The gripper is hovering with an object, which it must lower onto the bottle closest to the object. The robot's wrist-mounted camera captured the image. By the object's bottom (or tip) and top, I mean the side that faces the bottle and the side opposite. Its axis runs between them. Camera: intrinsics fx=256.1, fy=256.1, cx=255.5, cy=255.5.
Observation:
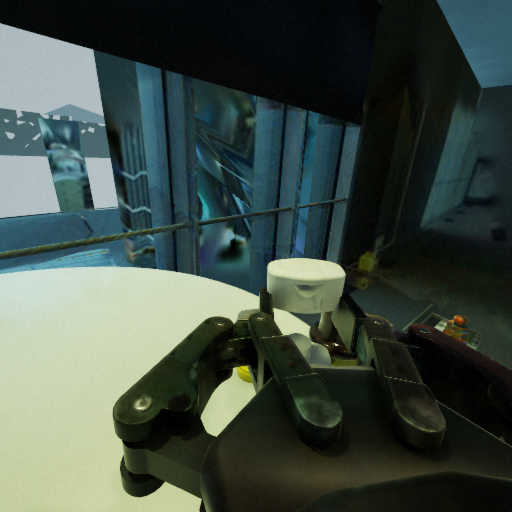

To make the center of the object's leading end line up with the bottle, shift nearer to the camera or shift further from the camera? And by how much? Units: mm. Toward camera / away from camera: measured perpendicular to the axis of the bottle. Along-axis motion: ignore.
Nearer, 0.5 mm

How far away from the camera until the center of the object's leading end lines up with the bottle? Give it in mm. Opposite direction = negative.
-0.5

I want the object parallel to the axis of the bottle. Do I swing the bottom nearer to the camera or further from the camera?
Nearer

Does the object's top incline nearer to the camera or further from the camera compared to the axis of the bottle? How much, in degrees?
Nearer, 2°

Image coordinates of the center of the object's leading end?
(302, 300)

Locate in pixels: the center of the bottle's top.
(298, 341)

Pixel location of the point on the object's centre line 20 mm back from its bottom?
(305, 272)

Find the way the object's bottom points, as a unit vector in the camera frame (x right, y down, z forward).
[-0.02, 0.92, 0.38]

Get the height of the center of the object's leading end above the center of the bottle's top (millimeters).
32.0 mm

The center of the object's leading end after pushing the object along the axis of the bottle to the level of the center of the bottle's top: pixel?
(298, 340)

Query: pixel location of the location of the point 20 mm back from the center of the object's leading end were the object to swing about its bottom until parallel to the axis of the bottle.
(305, 271)
